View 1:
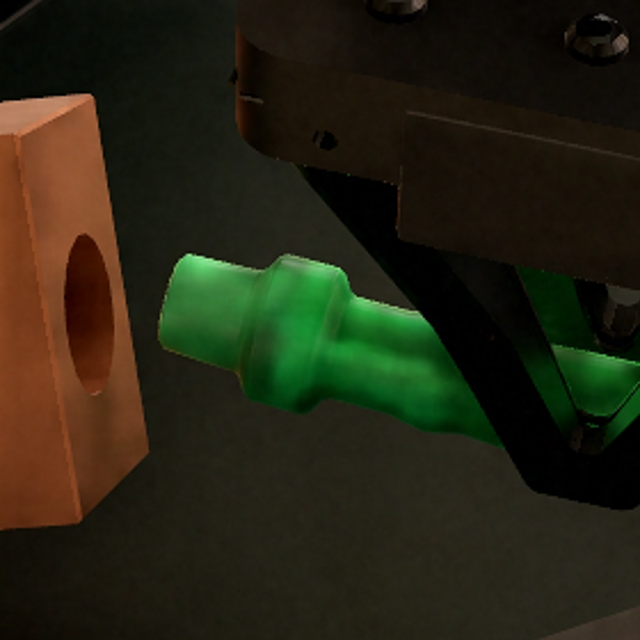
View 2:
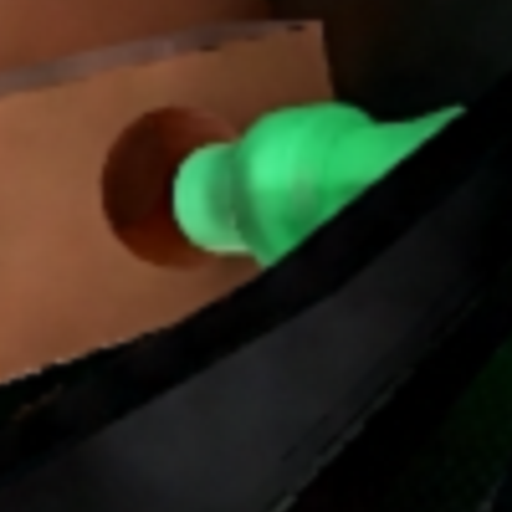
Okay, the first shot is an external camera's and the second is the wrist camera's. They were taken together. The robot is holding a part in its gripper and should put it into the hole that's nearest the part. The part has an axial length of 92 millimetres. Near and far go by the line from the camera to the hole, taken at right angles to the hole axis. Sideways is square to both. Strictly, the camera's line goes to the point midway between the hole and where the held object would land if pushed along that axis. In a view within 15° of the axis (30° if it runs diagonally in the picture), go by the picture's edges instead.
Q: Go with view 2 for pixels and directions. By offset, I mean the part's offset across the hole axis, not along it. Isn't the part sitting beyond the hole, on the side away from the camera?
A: No
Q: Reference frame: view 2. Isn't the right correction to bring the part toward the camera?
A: No
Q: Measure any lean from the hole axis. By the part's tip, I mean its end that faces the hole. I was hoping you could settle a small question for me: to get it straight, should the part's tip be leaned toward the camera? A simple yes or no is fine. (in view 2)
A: No
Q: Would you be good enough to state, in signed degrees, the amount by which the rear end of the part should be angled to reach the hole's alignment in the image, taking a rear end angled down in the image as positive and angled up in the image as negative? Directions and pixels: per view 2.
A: +12°
